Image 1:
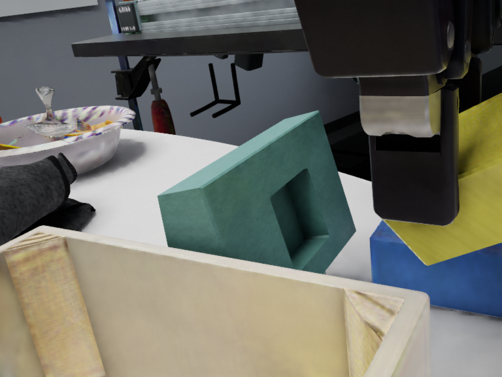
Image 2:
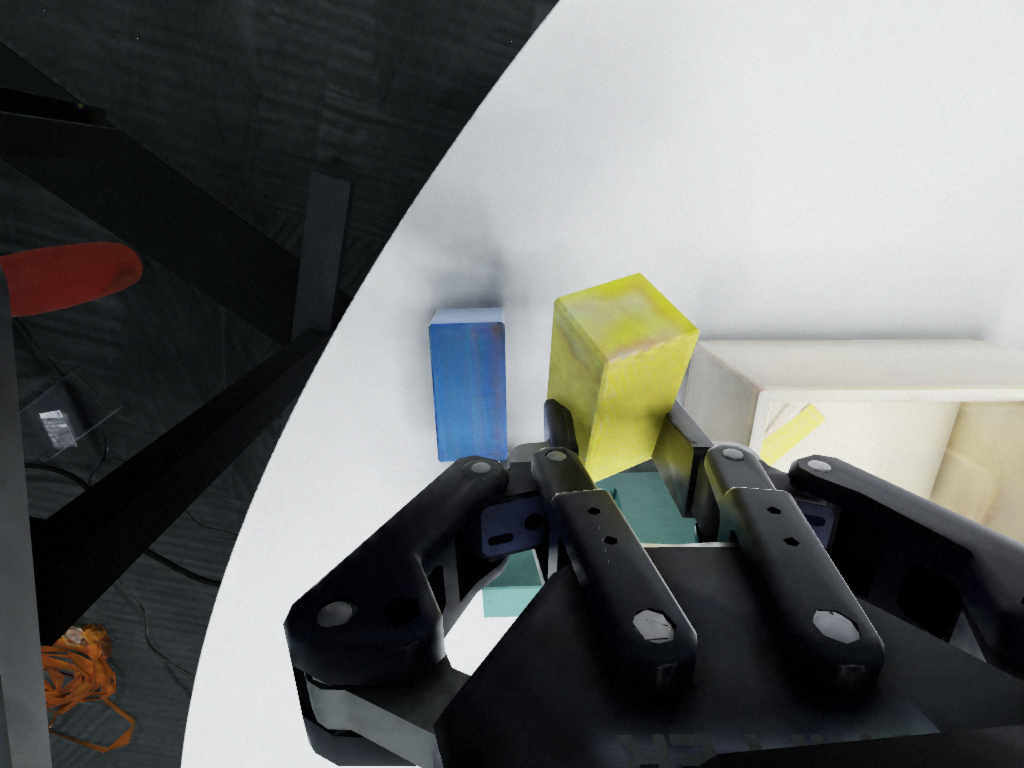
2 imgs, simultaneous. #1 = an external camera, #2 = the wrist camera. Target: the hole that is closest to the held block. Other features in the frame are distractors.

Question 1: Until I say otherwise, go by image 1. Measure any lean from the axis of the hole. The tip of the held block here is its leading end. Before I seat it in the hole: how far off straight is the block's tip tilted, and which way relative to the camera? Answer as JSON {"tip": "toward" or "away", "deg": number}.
{"tip": "away", "deg": 5}
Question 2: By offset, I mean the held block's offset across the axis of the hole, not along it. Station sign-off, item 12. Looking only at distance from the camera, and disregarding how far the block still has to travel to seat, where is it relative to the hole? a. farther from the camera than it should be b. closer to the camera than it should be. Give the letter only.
b
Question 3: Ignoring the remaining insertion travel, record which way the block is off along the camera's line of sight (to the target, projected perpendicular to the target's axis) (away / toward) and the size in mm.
Toward, 1.8 mm
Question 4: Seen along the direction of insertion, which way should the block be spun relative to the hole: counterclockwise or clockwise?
It should be spun clockwise.
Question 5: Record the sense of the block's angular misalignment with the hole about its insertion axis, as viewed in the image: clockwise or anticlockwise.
anticlockwise
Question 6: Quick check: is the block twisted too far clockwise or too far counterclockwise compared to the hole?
counterclockwise
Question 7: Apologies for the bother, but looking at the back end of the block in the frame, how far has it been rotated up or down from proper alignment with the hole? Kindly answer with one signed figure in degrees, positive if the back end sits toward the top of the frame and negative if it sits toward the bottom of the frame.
+14°
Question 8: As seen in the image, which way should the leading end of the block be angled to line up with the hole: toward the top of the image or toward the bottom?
top
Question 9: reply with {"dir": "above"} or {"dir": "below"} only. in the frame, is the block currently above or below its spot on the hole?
{"dir": "below"}
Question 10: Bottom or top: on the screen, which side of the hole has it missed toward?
bottom
